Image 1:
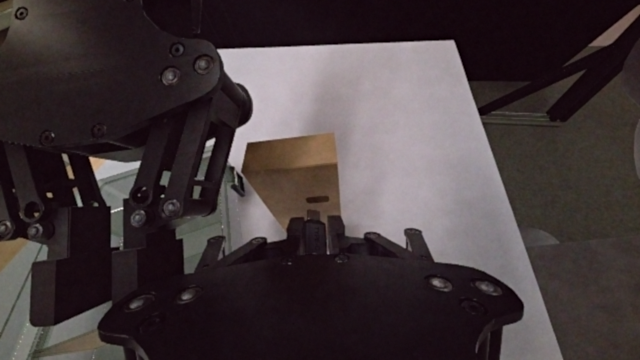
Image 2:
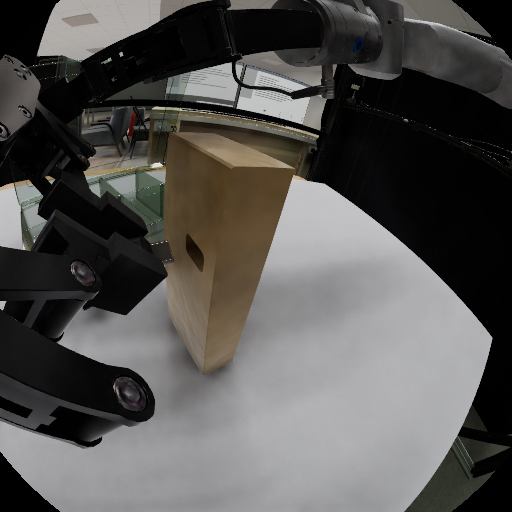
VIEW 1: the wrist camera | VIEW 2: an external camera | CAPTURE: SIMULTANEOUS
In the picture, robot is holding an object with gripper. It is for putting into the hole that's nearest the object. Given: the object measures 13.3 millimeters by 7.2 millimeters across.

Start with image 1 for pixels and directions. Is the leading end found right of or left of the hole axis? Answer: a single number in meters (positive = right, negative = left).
-0.0027

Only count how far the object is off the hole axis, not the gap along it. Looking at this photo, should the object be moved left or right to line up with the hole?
It should be moved right.

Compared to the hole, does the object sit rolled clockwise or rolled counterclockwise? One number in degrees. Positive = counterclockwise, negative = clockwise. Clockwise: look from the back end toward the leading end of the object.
-31.7

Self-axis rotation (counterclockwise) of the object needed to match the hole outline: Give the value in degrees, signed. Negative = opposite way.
31.7

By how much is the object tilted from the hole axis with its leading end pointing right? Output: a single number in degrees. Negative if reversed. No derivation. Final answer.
0.0
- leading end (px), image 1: [313, 210]
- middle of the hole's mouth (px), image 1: [317, 199]
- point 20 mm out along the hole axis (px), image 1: [318, 230]
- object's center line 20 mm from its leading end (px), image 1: [314, 244]
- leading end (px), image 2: [170, 250]
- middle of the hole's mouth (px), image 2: [194, 252]
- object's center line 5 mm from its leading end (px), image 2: [156, 254]
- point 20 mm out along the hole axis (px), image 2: [137, 266]
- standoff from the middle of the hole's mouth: 0.0077 m
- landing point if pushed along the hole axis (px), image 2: [191, 246]
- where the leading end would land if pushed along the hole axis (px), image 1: [313, 199]

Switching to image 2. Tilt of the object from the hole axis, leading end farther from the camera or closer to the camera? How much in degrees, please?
closer, 0.1°
